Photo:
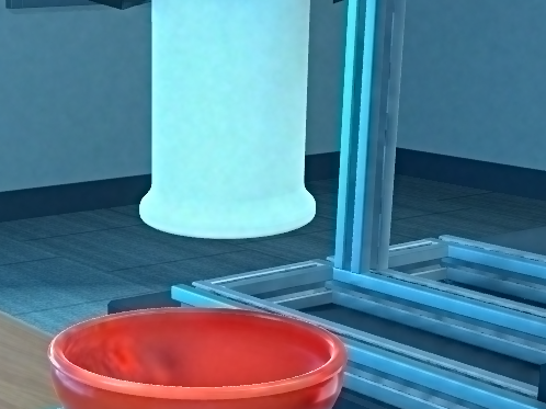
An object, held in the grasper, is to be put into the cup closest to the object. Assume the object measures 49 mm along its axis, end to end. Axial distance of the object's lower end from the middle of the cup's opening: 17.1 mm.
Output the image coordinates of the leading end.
(226, 215)
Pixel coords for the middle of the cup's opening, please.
(195, 343)
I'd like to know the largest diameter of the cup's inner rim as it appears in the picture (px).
271 px
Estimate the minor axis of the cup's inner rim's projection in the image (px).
77 px
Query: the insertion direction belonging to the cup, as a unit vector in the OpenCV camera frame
[0.02, 0.94, 0.34]
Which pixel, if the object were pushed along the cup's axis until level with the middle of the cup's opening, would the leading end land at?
(224, 313)
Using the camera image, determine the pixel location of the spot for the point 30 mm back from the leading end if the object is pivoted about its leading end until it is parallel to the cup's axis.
(231, 29)
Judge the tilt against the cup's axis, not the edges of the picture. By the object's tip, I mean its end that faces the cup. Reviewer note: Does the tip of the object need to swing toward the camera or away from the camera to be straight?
The tip needs to swing 4° toward the camera.
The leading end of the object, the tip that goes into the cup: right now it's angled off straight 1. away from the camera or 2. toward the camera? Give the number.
1
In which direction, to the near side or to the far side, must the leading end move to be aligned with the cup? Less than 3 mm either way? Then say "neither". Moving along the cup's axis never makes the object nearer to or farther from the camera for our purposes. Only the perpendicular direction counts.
near side
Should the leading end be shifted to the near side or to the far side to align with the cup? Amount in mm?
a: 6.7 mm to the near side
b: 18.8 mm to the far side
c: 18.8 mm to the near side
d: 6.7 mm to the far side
c
